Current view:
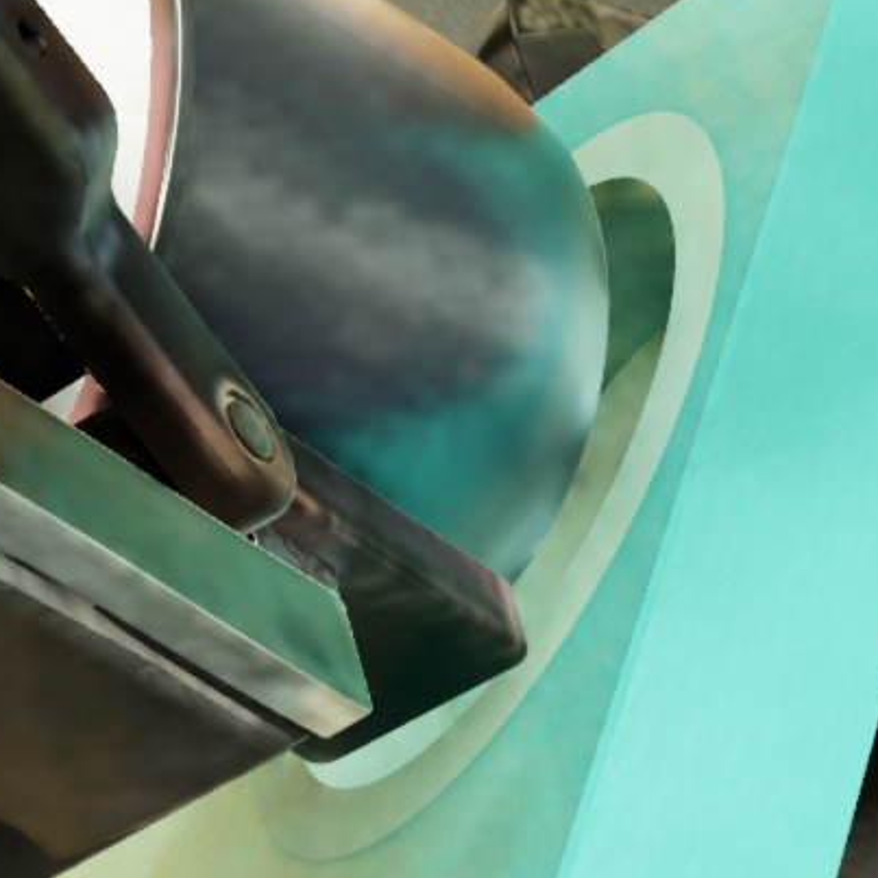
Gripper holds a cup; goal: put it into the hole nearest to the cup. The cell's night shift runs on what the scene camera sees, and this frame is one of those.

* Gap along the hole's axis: 11.6 mm
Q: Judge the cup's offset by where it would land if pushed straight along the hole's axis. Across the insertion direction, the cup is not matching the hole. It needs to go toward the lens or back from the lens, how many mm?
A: Back from the lens, 5.2 mm.
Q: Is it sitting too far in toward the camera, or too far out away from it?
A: Too far in toward the camera
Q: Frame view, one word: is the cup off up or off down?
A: up
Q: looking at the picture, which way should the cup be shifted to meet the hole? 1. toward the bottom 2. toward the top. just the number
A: 1
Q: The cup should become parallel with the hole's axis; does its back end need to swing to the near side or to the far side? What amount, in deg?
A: Far side, 20 degrees
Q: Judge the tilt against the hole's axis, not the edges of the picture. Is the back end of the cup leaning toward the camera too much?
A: Yes
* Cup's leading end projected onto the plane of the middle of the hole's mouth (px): [514, 438]
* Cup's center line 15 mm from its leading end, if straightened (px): [280, 311]
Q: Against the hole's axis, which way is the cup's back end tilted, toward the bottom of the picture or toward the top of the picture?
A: Down
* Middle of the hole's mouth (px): [473, 475]
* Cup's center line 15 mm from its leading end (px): [289, 347]
